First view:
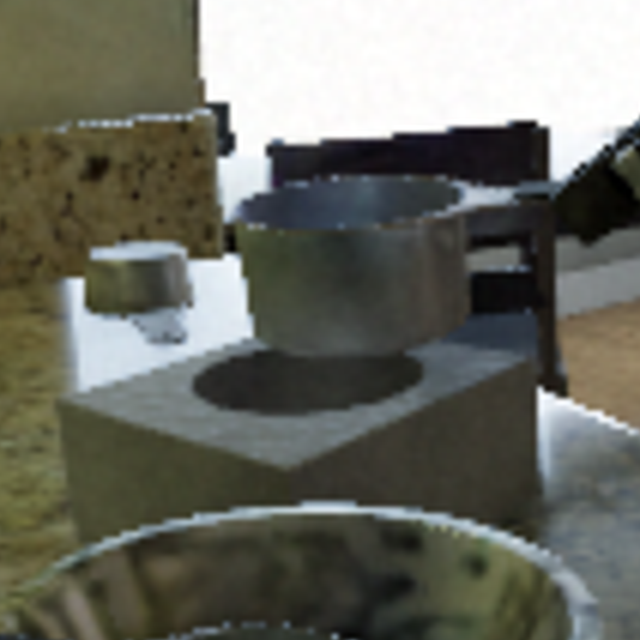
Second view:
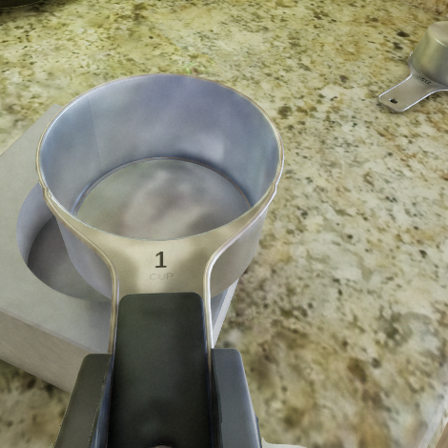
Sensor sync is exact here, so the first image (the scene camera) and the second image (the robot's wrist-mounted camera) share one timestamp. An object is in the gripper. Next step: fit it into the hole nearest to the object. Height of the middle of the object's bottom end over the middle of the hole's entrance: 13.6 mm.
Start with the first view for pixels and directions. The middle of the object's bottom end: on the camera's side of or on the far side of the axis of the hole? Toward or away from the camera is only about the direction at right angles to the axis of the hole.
Far side
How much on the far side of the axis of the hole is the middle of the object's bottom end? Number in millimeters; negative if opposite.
17
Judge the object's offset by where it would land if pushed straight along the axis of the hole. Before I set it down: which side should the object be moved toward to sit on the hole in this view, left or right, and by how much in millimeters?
Left, 21 millimeters
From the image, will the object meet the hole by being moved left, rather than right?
Yes
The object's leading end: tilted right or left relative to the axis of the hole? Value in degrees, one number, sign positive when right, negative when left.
2
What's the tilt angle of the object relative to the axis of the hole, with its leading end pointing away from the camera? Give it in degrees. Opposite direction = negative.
3
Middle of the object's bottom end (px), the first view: [360, 323]
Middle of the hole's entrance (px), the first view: [307, 376]
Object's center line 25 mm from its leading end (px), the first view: [354, 257]
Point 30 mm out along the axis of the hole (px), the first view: [300, 294]
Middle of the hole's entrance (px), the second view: [113, 215]
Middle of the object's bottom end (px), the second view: [163, 222]
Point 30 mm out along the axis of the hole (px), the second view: [110, 170]
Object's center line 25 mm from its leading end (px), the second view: [162, 181]
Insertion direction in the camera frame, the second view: [-0.08, 0.75, 0.66]
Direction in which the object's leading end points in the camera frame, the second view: [-0.02, 0.76, 0.65]
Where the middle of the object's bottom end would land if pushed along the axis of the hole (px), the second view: [162, 241]
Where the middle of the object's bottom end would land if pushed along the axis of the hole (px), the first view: [363, 359]
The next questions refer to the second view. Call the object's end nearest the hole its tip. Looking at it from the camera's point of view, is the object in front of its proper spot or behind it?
front
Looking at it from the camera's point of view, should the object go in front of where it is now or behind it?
behind
